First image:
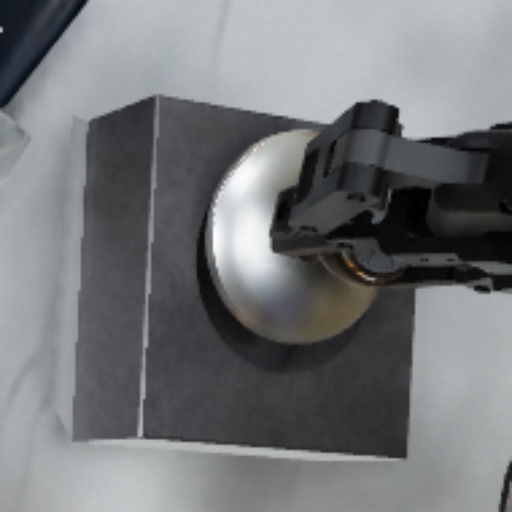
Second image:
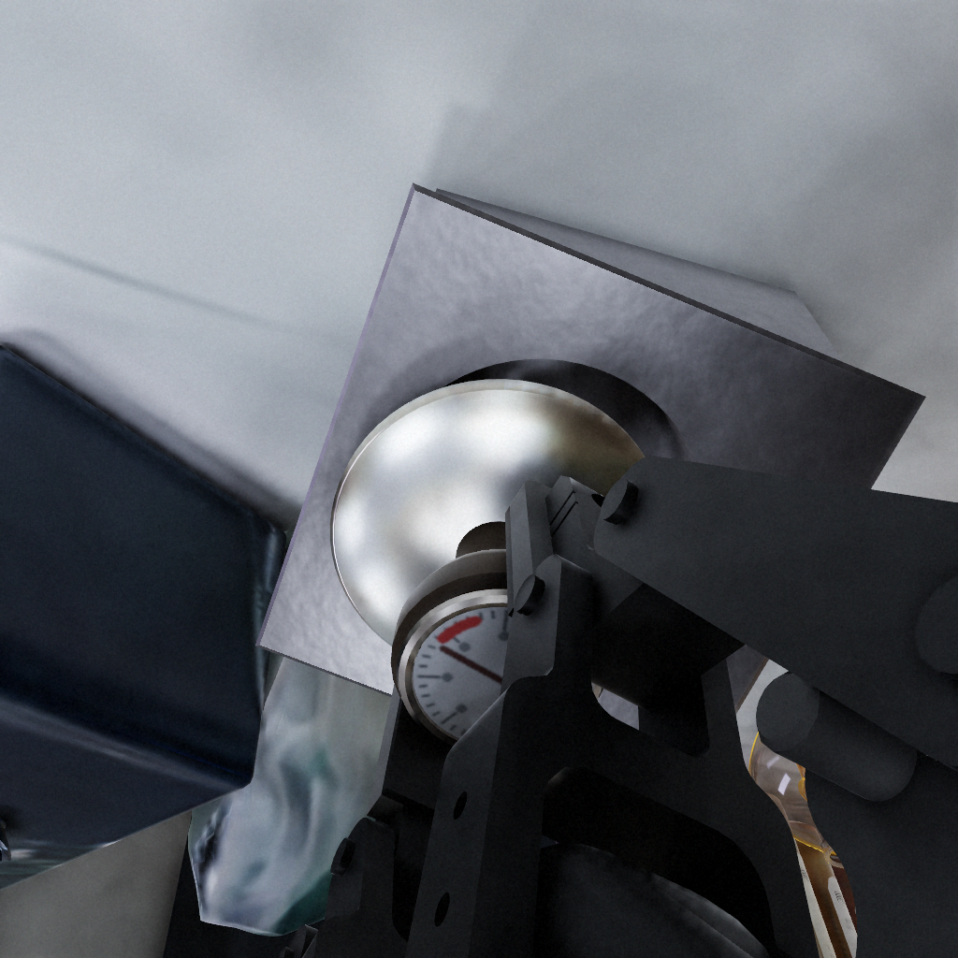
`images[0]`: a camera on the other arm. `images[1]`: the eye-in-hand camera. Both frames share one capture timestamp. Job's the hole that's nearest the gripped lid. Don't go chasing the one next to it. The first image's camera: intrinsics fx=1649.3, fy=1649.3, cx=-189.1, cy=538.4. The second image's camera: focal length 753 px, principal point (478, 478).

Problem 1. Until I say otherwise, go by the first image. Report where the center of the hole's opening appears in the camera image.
(286, 265)

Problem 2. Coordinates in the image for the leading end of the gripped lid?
(298, 238)

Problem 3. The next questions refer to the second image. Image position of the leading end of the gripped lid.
(497, 539)

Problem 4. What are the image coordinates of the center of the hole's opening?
(536, 525)

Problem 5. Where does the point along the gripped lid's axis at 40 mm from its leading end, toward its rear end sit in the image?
(499, 651)

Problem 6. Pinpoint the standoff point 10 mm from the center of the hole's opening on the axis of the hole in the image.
(536, 541)

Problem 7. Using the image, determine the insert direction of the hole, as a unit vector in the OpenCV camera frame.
[0.06, -0.30, 0.95]

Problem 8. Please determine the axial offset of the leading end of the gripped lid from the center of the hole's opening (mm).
9 mm

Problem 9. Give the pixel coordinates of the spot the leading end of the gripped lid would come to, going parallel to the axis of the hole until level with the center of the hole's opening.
(499, 524)

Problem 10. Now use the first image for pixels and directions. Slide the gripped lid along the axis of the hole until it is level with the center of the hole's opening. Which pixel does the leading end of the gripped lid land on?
(280, 242)

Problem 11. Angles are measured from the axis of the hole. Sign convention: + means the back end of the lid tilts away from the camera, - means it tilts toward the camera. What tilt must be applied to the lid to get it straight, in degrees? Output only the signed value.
+6

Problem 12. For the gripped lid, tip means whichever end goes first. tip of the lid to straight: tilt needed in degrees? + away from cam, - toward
-6°

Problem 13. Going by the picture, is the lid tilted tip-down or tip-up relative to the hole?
tip-up

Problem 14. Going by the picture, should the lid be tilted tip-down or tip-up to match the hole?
tip-down

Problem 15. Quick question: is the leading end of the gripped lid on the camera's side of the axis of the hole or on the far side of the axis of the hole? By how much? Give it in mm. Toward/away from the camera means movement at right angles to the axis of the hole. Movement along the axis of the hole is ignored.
camera's side, 1 mm
